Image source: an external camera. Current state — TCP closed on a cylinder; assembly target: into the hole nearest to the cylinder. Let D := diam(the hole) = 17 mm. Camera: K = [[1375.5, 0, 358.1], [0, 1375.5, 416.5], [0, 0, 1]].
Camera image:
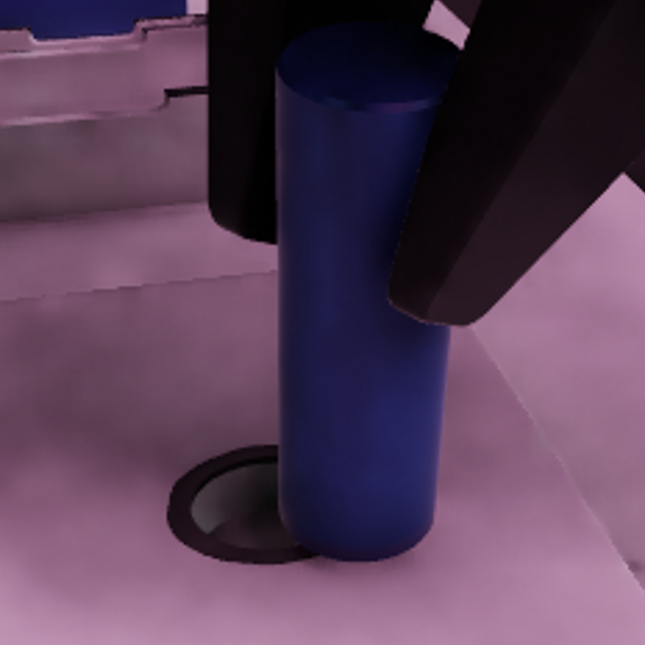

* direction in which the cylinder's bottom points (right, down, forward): [-0.03, 0.77, 0.64]
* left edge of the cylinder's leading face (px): (279, 511)
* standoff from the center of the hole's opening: 1.6 mm
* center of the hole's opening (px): (270, 500)
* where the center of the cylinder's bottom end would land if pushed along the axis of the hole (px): (357, 523)
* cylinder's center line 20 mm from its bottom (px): (363, 355)
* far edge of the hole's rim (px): (271, 455)
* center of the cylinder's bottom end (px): (357, 510)
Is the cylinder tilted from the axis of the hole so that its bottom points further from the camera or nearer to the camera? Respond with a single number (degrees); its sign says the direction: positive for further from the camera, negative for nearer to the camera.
8
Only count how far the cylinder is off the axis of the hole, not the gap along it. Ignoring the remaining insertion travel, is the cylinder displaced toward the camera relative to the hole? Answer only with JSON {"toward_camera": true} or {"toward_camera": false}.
{"toward_camera": true}
